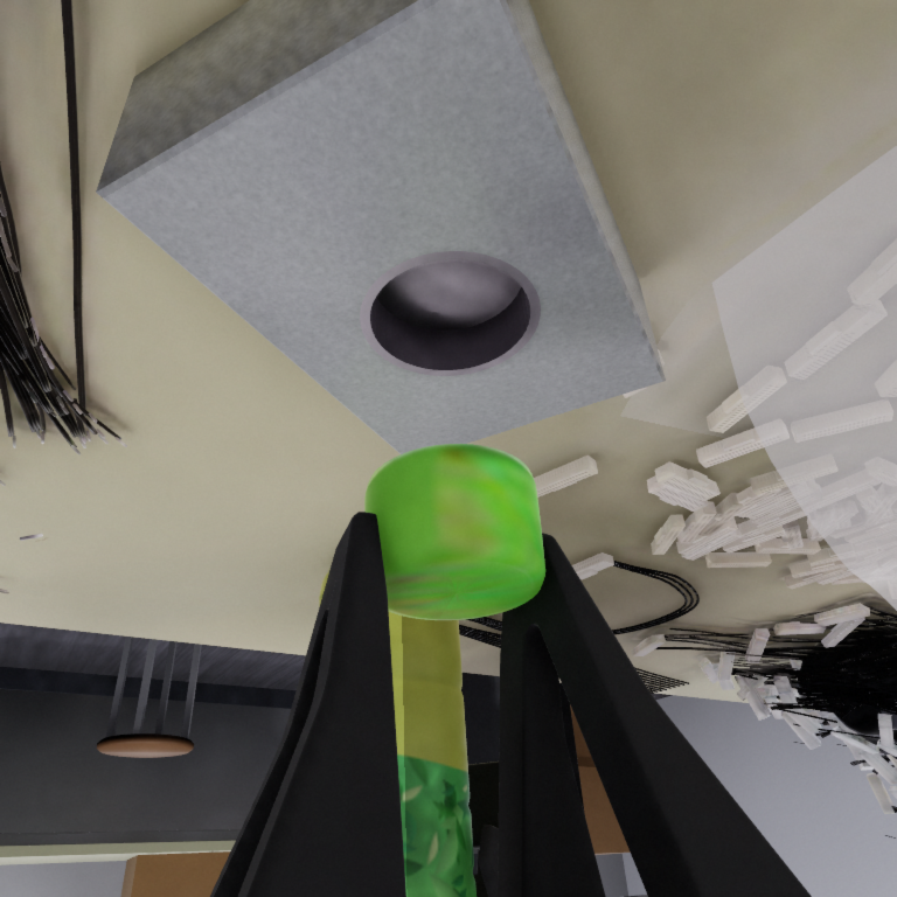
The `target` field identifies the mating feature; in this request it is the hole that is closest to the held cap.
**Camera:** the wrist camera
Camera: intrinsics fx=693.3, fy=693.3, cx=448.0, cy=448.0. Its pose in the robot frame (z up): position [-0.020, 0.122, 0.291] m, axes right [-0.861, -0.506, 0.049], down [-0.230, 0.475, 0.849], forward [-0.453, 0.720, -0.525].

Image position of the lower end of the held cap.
(450, 490)

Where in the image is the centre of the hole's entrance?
(450, 320)

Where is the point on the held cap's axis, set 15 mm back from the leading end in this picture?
(455, 568)

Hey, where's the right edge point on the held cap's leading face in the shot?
(534, 484)

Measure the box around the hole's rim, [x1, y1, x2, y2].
[370, 259, 530, 370]

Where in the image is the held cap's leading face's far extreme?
(453, 528)

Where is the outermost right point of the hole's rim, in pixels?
(530, 315)

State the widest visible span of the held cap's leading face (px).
169 px

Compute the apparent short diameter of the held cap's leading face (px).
86 px

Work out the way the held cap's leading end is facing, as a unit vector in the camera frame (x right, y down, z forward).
[-0.05, -0.83, 0.55]

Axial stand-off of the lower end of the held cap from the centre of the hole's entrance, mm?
34.6 mm

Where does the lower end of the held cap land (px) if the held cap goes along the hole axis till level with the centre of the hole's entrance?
(441, 340)

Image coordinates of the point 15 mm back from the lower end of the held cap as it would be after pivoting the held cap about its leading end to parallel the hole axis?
(455, 569)

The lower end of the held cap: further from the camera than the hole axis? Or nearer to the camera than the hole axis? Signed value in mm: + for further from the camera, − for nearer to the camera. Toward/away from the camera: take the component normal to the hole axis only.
5.8

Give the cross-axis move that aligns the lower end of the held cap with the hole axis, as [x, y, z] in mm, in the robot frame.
[1.5, -6.0, 0.0]

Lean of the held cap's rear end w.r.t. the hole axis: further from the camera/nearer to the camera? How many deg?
Nearer, 1.9 deg

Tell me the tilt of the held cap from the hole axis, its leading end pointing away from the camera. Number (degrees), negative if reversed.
1.9

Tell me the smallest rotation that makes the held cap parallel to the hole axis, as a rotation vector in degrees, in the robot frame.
[-2, -1, 0]

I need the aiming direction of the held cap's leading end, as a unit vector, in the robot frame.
[-0.01, 0.03, -1.00]
